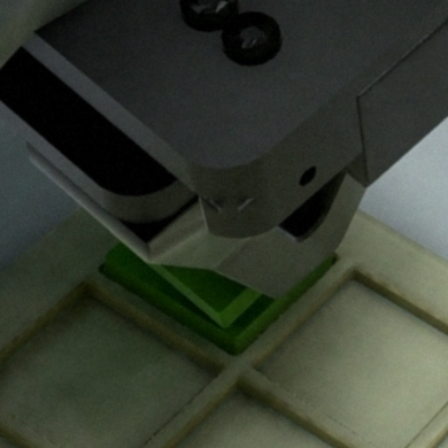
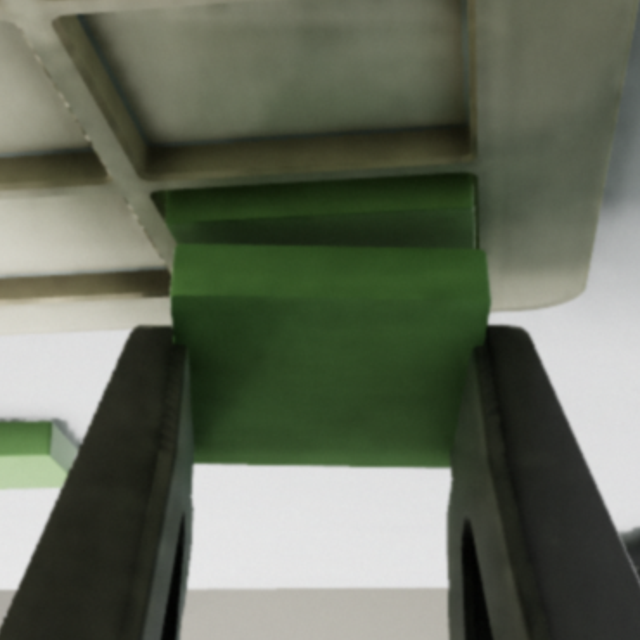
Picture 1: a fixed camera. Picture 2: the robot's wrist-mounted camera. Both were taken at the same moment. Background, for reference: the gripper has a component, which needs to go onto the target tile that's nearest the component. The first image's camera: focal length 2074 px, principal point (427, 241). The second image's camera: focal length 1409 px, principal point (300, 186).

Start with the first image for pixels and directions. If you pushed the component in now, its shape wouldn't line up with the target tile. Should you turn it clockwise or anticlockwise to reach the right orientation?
Turn it anticlockwise.
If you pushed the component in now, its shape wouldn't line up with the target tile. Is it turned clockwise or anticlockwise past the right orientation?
It's turned clockwise past it.
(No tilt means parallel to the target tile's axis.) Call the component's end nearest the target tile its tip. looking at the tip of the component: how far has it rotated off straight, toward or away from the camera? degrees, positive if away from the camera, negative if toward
+15°
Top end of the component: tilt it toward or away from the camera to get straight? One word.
away
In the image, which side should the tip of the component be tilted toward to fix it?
Left
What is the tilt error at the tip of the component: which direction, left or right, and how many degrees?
Right, 12°
